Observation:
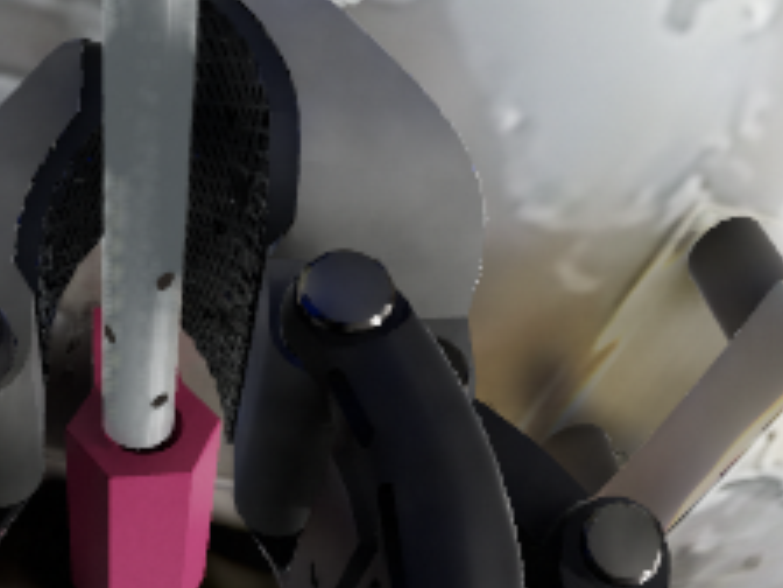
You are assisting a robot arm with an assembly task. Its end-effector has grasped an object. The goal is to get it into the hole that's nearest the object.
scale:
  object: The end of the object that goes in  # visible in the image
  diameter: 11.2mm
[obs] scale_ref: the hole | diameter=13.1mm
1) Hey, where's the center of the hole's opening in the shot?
(143, 423)

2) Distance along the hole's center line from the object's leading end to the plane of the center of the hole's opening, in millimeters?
2.3 mm

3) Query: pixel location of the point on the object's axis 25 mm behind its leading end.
(141, 312)

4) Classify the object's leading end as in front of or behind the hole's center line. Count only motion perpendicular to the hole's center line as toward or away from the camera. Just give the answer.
in front

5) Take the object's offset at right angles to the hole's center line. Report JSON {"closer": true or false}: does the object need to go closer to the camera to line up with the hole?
{"closer": false}

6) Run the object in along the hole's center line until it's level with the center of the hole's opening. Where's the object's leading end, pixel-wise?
(137, 433)

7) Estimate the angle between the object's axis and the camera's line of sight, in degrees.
40.8

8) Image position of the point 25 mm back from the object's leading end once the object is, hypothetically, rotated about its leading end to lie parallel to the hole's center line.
(141, 312)

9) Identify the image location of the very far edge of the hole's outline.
(144, 394)

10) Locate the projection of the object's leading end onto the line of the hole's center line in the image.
(144, 414)

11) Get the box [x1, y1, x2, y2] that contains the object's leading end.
[103, 398, 173, 450]

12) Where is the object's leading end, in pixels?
(138, 424)

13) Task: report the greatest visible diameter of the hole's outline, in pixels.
80

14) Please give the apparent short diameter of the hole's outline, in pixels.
59
